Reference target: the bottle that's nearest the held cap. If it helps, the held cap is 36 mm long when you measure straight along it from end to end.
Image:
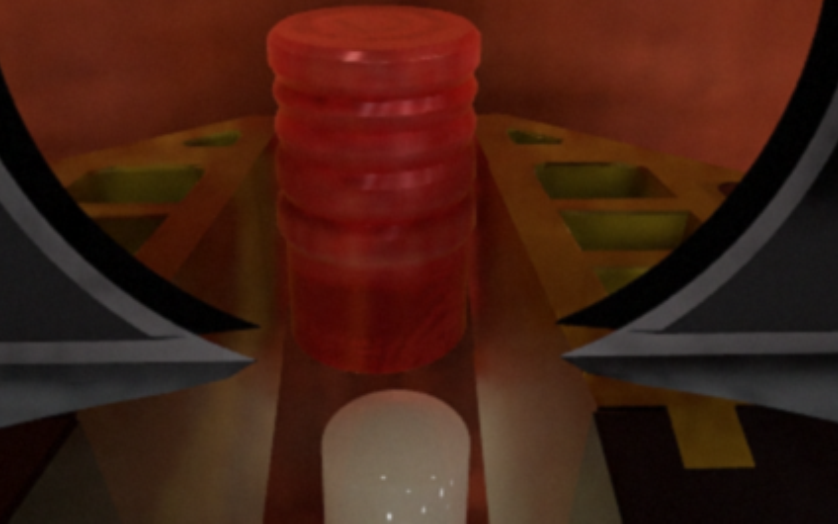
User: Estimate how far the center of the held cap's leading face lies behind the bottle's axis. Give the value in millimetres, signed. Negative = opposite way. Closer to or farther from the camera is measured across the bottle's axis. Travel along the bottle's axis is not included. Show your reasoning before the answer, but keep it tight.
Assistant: Leading end at (379, 324), bottle at (396, 439)
Gap along the axis ≈ 15.5 mm
Pushed straight on, it lands at (380, 423)
Its miss has a component of 16.4 px away from the viewer
Scale that way ≈ 5.86 px/mm
Offset = 16.4 / 5.86 = 2.8 mm
Answer: +2.8
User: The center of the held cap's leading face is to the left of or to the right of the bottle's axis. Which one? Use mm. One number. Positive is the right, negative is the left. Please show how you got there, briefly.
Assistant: Leading end at (379, 324), bottle at (396, 439)
Gap along the axis ≈ 15.5 mm
Pushed straight on, it lands at (380, 423)
Its miss has a component of 16.0 px to the left
Scale that way ≈ 7.96 px/mm
Offset = 16.0 / 7.96 = 2.0 mm
Answer: -2.0
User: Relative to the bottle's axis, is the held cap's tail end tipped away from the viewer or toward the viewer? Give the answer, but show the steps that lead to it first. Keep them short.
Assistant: Leading end at (379, 324)
30 mm back along its center line: (375, 84)
If it were straight, that would be at (378, 90)
The difference has a component of 6.8 px away from the viewer
At about 3.38 px/mm, that's 6.8 / 3.38 = 2.0 mm
Its tail end leans asin(2.0 / 30) = 4° that way, so its leading end points toward the viewer
Answer: Away
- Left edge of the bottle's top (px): (320, 441)
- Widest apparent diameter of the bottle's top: 150 px
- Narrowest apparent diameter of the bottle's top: 111 px
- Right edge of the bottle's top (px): (470, 438)
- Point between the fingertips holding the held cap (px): (379, 154)
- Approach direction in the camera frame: [-0.02, 0.91, 0.40]
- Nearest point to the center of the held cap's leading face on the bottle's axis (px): (396, 338)
